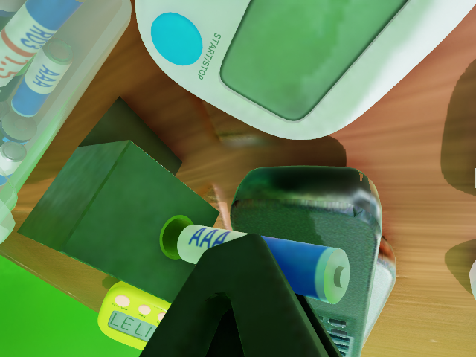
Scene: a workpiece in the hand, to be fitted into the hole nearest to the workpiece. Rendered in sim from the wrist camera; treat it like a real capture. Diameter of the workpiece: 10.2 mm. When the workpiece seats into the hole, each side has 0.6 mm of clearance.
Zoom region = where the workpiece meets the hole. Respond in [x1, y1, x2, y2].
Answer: [140, 160, 330, 350]
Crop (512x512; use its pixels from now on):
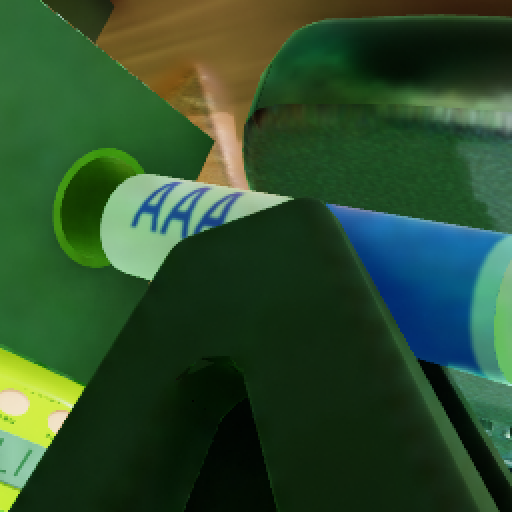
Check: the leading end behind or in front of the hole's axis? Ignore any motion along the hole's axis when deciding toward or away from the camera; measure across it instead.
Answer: in front
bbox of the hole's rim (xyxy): [60, 156, 144, 259]
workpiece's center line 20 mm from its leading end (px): (280, 255)
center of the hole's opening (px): (104, 207)
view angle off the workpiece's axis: 40 degrees
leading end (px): (138, 222)
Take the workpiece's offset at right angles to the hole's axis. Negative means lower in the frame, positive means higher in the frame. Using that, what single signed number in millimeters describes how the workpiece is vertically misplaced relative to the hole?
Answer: -0.8 mm
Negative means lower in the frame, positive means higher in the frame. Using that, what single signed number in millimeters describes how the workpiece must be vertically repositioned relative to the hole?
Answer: +0.8 mm
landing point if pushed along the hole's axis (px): (83, 210)
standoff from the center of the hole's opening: 9.7 mm
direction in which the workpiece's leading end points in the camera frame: [-0.73, -0.01, 0.69]
